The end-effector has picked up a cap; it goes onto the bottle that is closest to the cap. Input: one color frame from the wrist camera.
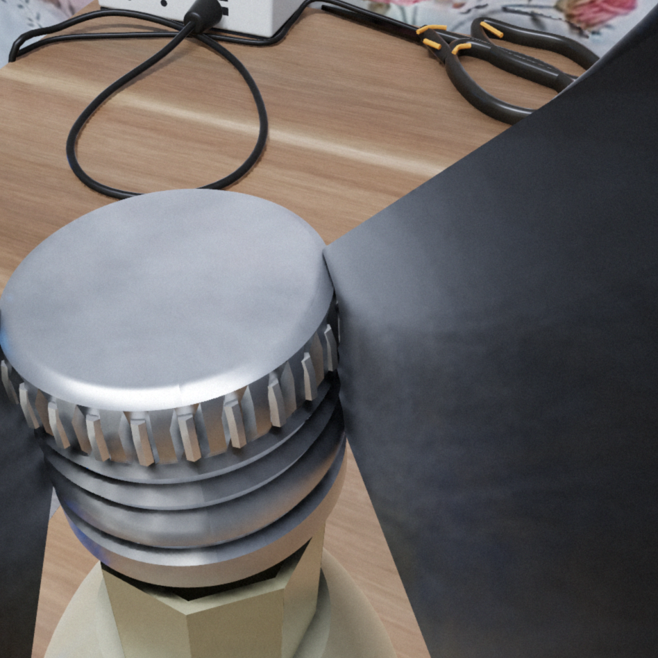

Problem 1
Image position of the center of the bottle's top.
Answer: (204, 499)
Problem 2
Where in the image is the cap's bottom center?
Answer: (203, 464)
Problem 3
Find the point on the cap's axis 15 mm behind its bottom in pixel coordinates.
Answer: (184, 376)
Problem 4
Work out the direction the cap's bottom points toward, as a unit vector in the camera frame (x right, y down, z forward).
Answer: [0.13, 0.75, 0.65]
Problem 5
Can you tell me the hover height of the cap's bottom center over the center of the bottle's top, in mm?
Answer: 2
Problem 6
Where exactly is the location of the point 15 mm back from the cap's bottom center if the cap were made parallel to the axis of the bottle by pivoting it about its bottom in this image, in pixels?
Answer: (197, 381)
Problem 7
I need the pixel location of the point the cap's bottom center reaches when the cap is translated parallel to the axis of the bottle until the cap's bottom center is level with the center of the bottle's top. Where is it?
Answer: (204, 474)
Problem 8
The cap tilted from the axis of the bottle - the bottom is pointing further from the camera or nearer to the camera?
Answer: nearer
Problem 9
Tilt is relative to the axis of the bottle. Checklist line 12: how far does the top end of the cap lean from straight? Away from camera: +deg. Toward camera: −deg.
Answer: 3°
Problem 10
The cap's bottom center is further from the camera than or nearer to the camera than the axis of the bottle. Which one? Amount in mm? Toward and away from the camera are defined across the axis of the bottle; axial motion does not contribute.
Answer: 3 mm further
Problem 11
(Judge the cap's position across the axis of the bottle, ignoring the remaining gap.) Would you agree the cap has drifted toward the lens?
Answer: No
